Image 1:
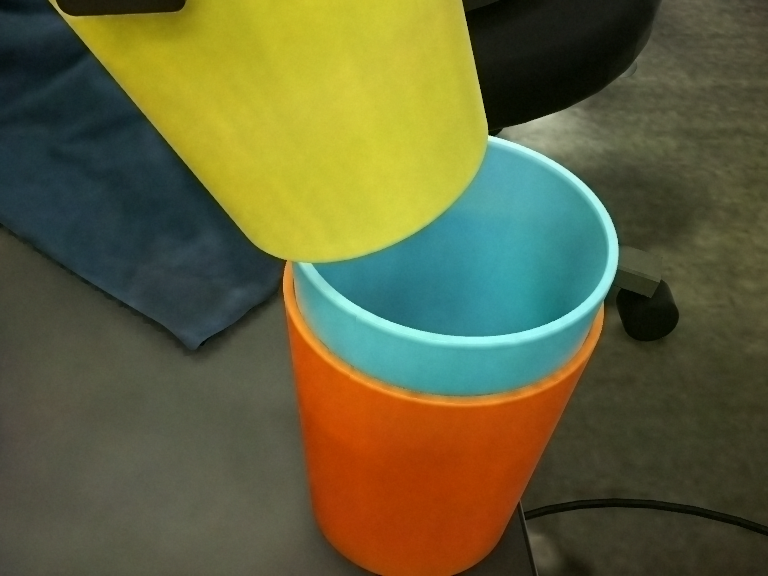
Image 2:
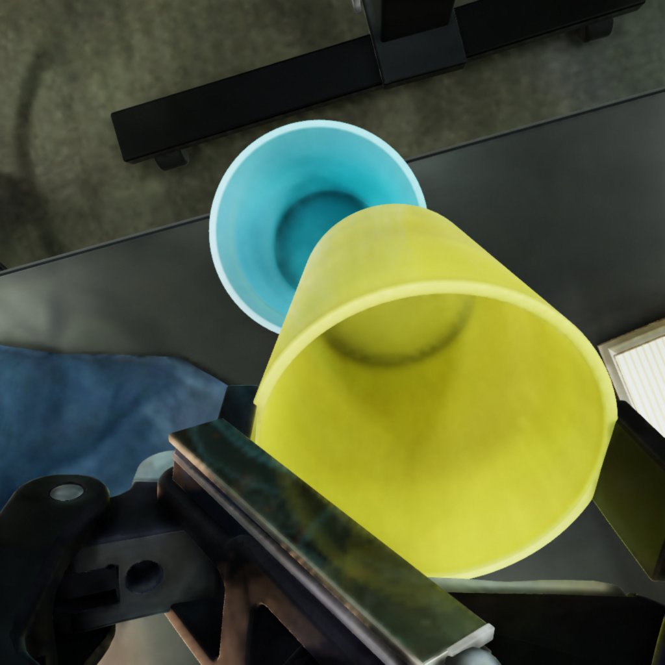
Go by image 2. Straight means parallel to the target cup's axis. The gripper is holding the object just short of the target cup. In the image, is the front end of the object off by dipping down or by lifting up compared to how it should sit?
up

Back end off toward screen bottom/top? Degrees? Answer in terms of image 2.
Toward screen bottom, 25°

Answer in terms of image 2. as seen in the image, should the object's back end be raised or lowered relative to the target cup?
it should be raised.

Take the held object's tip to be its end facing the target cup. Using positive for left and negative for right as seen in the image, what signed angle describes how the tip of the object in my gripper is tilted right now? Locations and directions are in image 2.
4°

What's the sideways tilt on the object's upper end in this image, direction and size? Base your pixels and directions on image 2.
Right, 4°

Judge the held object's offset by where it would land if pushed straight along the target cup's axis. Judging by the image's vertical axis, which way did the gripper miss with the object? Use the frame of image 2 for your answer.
Down

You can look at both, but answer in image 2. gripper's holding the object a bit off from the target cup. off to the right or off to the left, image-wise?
to the right

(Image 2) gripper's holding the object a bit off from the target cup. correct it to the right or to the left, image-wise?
to the left
